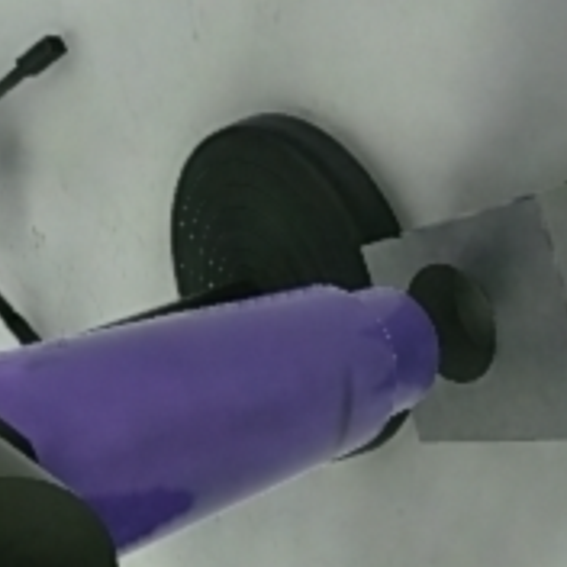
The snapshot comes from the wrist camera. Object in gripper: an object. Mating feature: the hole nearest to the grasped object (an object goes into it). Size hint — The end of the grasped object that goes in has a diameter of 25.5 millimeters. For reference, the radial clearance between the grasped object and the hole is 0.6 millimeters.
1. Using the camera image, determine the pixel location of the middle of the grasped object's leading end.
[388, 347]
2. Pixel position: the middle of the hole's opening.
[449, 324]
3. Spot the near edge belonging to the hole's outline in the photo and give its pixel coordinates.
[489, 306]
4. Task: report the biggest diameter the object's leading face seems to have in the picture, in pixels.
125 px
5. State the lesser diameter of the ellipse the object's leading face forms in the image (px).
100 px
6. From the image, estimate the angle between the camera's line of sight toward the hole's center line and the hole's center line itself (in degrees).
47 degrees
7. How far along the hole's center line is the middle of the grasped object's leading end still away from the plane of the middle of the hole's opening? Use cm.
1.89 cm
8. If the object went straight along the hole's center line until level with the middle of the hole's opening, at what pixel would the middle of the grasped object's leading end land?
[449, 321]
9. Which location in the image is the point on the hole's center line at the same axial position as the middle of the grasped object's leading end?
[388, 350]
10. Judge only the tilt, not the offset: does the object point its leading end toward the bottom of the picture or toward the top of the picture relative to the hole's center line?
Down
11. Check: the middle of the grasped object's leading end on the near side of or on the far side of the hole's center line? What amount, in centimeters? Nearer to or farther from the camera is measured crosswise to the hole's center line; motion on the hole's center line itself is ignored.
Near side, 0.06 cm
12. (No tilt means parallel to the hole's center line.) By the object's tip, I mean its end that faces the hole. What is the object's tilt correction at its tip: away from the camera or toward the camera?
The tip needs 16° toward the camera.
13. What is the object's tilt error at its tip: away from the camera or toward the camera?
The tip is off by 16° away from the camera.
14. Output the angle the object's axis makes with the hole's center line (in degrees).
16 degrees
